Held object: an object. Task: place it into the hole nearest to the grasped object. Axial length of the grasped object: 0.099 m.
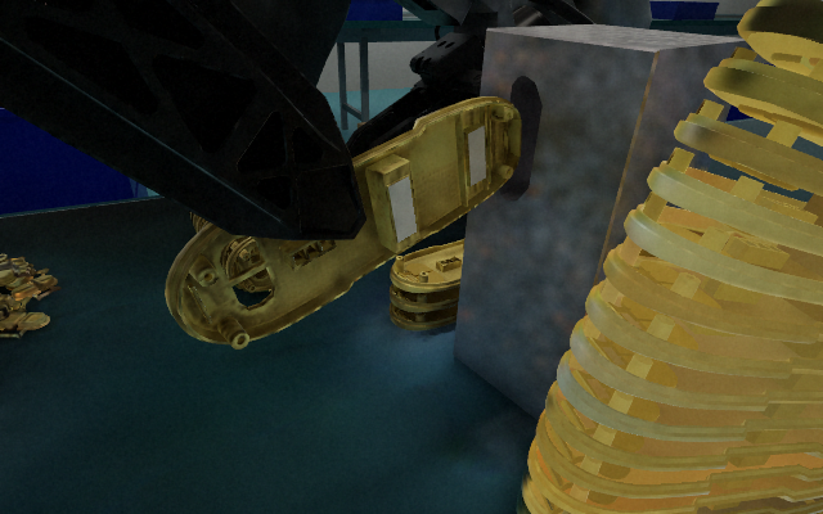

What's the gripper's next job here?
Swing the object's rear end 11° up in the image and 4° towards the camera, pivoting on its leading end. Move the object 2.9 mm down in the image. Then slide it straight in.
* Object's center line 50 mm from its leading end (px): [379, 209]
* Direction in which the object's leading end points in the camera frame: [0.75, -0.48, 0.46]
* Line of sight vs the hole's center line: 40°
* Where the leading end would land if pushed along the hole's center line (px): [520, 132]
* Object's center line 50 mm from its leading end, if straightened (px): [373, 167]
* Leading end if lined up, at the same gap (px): [515, 144]
